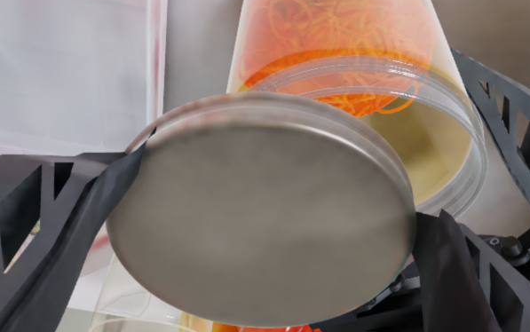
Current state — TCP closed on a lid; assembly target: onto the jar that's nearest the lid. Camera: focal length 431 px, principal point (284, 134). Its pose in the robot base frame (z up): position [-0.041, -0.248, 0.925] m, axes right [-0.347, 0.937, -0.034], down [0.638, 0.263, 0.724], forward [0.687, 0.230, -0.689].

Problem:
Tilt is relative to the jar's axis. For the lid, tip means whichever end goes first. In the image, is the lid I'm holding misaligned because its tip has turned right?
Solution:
No
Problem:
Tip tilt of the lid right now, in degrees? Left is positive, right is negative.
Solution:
+2°
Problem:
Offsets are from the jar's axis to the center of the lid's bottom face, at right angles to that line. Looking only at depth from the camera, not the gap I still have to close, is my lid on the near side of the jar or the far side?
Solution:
It's on the near side.
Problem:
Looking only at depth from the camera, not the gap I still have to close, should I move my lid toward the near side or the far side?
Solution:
Toward the far side.
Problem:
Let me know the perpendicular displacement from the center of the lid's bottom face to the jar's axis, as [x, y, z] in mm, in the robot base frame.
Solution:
[-6.7, 23.9, 0.0]
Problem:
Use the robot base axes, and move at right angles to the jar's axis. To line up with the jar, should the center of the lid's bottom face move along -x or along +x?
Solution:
-x
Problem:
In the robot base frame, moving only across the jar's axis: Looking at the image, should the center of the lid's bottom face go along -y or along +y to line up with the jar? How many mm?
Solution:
+y, 23.9 mm
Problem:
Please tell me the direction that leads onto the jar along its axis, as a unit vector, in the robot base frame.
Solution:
[0.00, 0.00, -1.00]
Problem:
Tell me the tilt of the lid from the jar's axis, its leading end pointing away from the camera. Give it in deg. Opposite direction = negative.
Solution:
11
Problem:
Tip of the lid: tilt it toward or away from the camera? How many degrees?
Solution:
Toward, 11°
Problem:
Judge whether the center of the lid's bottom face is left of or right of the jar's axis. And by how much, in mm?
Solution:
Left, 24.6 mm
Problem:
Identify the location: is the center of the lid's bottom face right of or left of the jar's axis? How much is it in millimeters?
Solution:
Left, 24.6 mm
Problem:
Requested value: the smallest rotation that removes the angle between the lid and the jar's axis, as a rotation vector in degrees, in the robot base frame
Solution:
[-3, 10, 0]
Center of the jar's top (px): (347, 190)
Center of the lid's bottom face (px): (262, 218)
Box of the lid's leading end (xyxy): [113, 90, 413, 303]
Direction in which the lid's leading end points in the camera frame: [0.01, -0.58, 0.81]
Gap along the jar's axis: 12.0 mm
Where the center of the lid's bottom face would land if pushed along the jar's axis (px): (265, 183)
